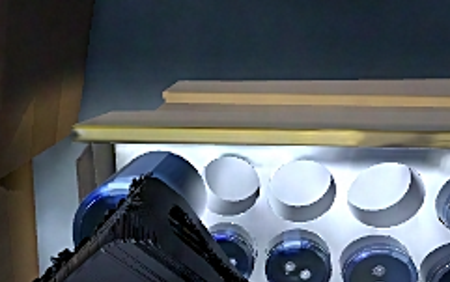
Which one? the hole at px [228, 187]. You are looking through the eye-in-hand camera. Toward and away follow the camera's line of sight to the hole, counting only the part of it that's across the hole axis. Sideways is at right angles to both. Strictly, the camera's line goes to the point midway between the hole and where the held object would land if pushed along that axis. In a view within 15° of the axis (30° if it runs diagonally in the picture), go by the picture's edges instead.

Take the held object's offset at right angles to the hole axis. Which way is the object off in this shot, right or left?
It's off to the left.

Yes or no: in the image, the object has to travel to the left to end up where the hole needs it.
No

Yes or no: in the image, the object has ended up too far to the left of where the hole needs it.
Yes

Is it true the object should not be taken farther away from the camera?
No
